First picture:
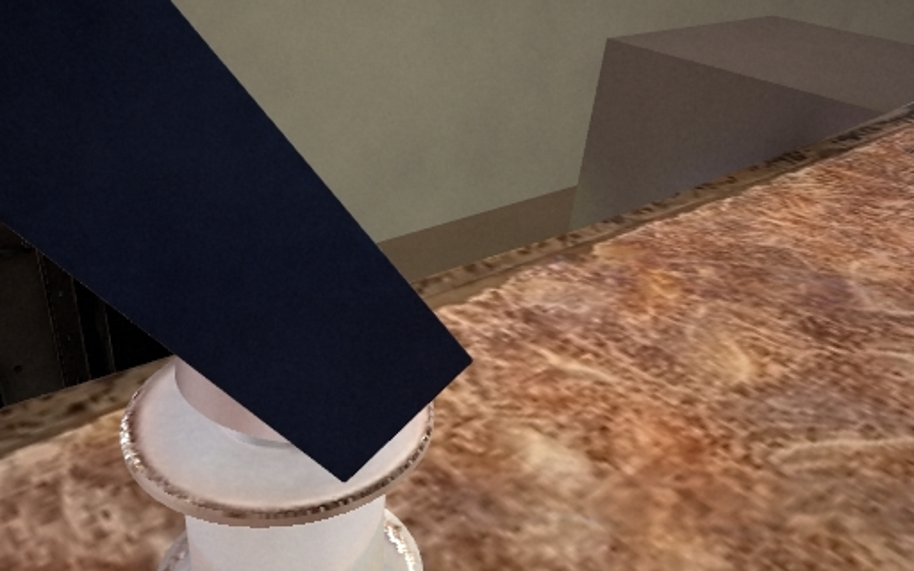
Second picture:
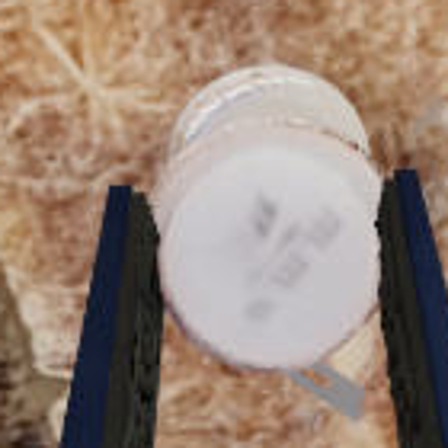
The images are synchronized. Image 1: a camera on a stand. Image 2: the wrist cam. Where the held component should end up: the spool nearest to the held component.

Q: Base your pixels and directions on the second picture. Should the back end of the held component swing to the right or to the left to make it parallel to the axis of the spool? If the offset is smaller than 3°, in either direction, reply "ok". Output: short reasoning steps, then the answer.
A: Leading end at (270, 246)
10 mm back along its center line: (269, 265)
If it were straight, that would be at (271, 274)
The difference has a component of 1.4 px to the left
At about 5.7 px/mm, that's 1.4 / 5.7 = 0.2 mm
Its back end leans asin(0.2 / 10) = 1° that way, so its leading end points to the right
Final answer: ok

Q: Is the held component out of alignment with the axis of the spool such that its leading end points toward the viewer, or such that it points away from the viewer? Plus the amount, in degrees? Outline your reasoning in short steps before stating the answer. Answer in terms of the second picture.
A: Leading end at (270, 246)
10 mm back along its center line: (269, 265)
If it were straight, that would be at (271, 274)
The difference has a component of 9.3 px toward the viewer
At about 5.2 px/mm, that's 9.3 / 5.2 = 1.8 mm
Its back end leans asin(1.8 / 10) = 10° that way, so its leading end points away from the viewer
Final answer: away, 10°

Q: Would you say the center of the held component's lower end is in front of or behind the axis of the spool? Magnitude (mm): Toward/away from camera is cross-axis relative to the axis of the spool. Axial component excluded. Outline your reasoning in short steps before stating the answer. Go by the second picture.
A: The second picture: leading end at (270, 246), spool at (273, 245)
The first picture: leading end at (294, 377), spool at (282, 407)
Let g be the gap along the axis, d the offset away from the second picture's camera, and s the offset to the right in the second picture
s ≈ -0.7 mm
In the second picture it looks 0.1 mm out along the axis: 0.48 g + 0.88 d = 0.1
In the first picture it looks 4.8 mm out along the axis: 0.8 g - 0.18 d - 0.57 s = 4.8
Solving: g = 4.9 mm, d = -2.6 mm
Final answer: in front, 2.6 mm
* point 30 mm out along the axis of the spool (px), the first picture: (274, 251)
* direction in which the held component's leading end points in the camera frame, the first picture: [-0.20, 0.91, 0.37]
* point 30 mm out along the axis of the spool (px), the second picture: (278, 341)
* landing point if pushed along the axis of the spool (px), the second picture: (269, 233)
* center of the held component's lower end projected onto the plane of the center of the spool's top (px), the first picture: (295, 401)
